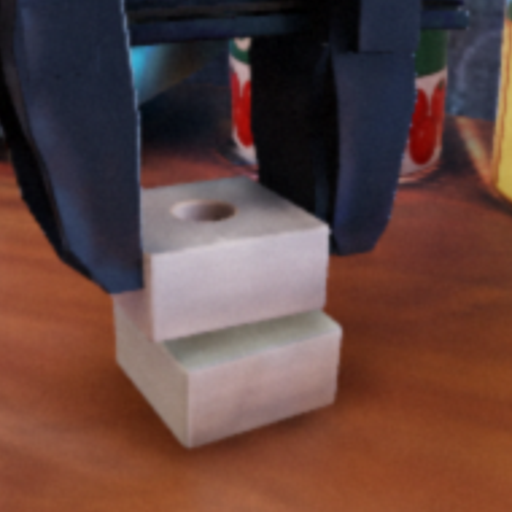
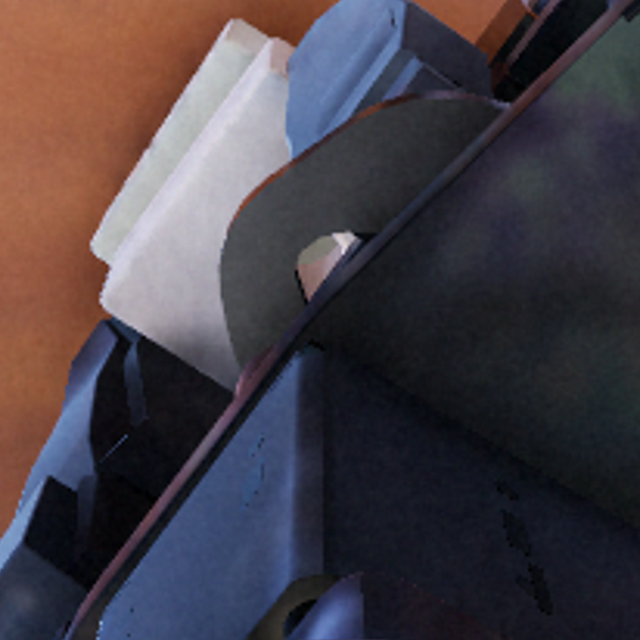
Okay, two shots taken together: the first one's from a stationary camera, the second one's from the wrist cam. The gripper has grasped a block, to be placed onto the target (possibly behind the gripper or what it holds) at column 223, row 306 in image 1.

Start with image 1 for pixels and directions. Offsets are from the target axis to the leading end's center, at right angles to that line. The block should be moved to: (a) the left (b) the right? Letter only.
b
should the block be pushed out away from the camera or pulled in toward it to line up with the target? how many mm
pulled in toward the camera, 2 mm
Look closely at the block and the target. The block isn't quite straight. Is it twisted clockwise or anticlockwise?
clockwise
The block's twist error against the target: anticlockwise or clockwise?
The twist error is clockwise.
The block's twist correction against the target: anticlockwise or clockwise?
The twist correction is anticlockwise.
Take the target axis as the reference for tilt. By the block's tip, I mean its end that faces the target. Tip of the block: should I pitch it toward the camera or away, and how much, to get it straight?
Away, 3°
